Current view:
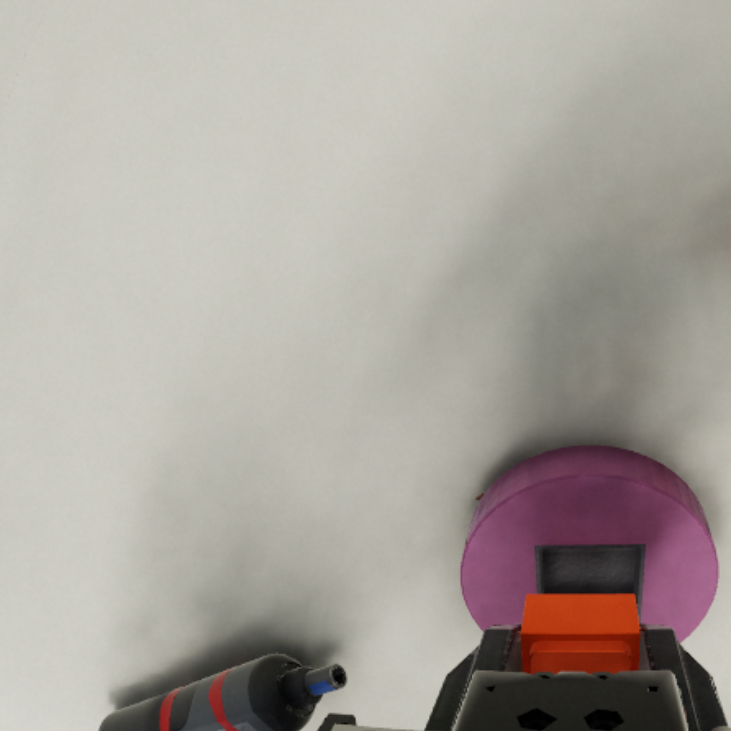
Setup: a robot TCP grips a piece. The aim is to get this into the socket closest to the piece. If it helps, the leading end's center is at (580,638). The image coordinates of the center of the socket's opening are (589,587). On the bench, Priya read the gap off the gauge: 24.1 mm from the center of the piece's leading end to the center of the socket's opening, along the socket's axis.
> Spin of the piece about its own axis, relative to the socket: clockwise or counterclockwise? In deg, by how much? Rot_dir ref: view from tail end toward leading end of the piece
0 degrees

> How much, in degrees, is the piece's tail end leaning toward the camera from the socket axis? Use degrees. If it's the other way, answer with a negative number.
+10

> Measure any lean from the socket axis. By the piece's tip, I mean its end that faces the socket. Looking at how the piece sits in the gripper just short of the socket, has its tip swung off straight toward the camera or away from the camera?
Its tip has swung 10° away from the camera.

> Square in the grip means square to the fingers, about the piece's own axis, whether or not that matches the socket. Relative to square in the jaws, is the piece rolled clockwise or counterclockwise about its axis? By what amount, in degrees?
Clockwise, 1 degree
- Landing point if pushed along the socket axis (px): (579,586)
